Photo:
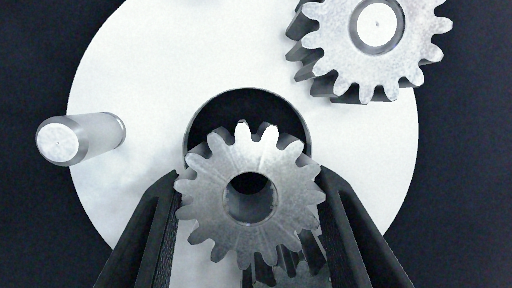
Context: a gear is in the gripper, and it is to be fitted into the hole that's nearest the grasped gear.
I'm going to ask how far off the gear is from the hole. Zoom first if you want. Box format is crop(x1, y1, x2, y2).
crop(110, 0, 390, 280)
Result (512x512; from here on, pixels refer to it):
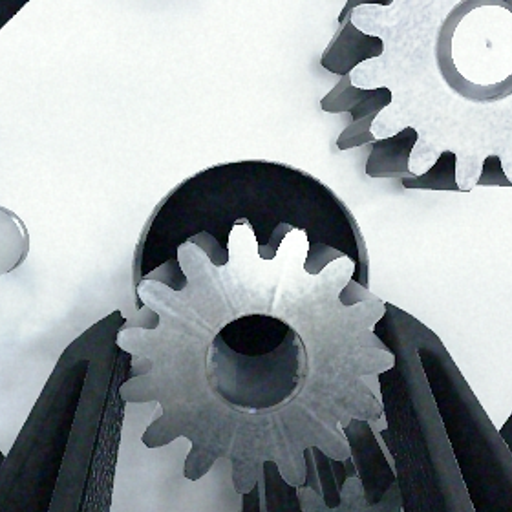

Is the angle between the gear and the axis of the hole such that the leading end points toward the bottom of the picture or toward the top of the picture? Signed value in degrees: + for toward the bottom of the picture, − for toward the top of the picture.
4

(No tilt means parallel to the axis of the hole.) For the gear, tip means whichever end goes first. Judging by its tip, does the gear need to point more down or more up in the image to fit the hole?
up

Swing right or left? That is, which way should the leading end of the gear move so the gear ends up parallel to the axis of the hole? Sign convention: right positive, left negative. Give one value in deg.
0

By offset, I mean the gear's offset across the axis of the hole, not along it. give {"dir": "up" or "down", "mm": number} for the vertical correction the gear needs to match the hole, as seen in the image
{"dir": "up", "mm": 7.5}

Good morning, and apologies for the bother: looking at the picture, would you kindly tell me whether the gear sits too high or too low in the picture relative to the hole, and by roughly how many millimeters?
Too low, by 7.5 mm

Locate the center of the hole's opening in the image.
(252, 280)

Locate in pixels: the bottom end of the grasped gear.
(253, 320)

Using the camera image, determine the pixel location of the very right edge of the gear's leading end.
(354, 319)

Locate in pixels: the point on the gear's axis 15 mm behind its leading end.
(254, 341)

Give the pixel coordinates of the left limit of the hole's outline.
(132, 281)

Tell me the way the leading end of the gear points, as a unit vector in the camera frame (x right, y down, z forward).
[-0.04, -0.12, 0.99]

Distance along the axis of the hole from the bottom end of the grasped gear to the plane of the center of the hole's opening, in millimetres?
Unclear from nearly end-on: probably 1 to 12 mm. A look from the side would help.

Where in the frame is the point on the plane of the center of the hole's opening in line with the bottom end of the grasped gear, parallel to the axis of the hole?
(253, 314)
